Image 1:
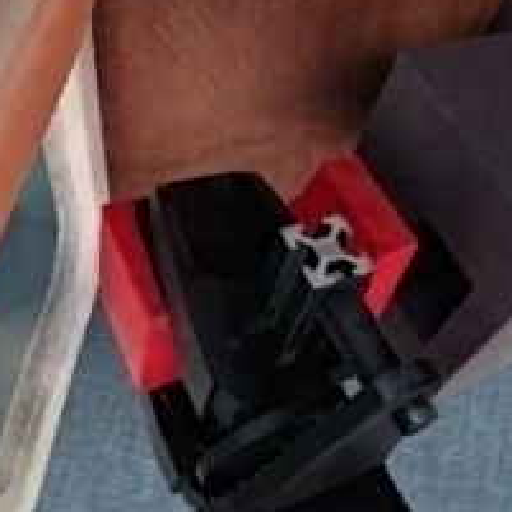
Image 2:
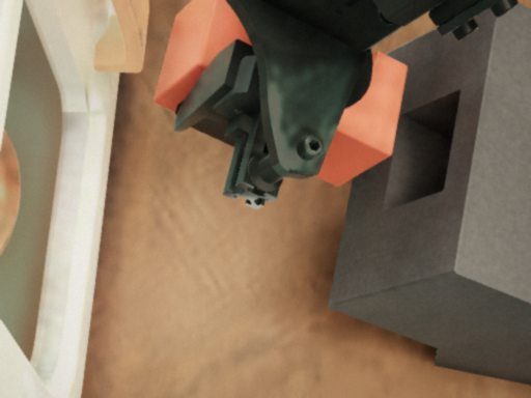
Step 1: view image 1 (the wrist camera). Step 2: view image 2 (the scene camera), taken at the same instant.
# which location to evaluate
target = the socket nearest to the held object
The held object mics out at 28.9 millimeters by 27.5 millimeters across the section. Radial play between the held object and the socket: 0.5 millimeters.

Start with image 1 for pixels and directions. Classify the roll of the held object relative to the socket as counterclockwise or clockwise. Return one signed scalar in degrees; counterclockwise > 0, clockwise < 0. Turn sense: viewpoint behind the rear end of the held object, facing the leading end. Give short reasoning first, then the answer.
Across its leading end, its midline runs from (339, 196) to (398, 283)
Matched to the socket, that would run from (341, 192) to (396, 286)
So it's rolled about 6° counterclockwise
Answer: 6
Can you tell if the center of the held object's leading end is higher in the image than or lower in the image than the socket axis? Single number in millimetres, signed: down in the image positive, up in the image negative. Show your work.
Leading end at (368, 238), socket at (416, 271)
Gap along the axis ≈ 10.6 mm
Pushed straight in, it lands at (403, 226)
Its miss has a component of 46.6 px up in the image
Scale that way ≈ 4.14 px/mm
Offset = 46.6 / 4.14 = 11.3 mm
Answer: -11.3
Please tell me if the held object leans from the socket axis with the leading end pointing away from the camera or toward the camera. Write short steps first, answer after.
Leading end at (368, 238)
50 mm back along its center line: (164, 291)
If it were straight, that would be at (166, 304)
The difference has a component of 2.0 px toward the camera
At about 1.19 px/mm, that's 2.0 / 1.19 = 1.7 mm
Its rear end leans asin(1.7 / 50) = 2° that way, so its leading end points away from the camera
Answer: away
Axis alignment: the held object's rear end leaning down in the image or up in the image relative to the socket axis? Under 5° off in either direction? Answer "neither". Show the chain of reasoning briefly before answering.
Leading end at (368, 238)
50 mm back along its center line: (164, 291)
If it were straight, that would be at (166, 304)
The difference has a component of 12.8 px up in the image
At about 4.94 px/mm, that's 12.8 / 4.94 = 2.6 mm
Its rear end leans asin(2.6 / 50) = 3° that way, so its leading end points down in the image
Answer: neither
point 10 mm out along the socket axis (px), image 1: (383, 284)
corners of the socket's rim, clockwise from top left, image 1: (407, 189), (474, 288), (424, 345), (368, 256)
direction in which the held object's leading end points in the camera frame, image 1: [0.84, -0.16, 0.52]
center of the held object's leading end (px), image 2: (373, 127)
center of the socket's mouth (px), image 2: (421, 151)
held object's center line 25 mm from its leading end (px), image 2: (297, 91)
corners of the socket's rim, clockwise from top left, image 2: (400, 115), (461, 88), (443, 190), (382, 211)
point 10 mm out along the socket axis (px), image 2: (391, 138)
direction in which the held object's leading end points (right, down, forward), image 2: [0.85, 0.38, 0.37]
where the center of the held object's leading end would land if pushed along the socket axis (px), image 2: (403, 140)
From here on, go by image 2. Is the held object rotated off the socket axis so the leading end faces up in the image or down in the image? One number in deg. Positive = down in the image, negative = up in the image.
2
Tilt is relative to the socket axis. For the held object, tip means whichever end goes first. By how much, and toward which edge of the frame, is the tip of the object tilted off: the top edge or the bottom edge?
2° toward the bottom edge
